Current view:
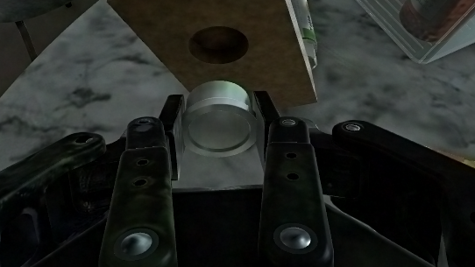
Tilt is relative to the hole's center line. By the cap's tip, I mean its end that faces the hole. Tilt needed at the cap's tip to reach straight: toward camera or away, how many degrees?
Toward, 15.9°
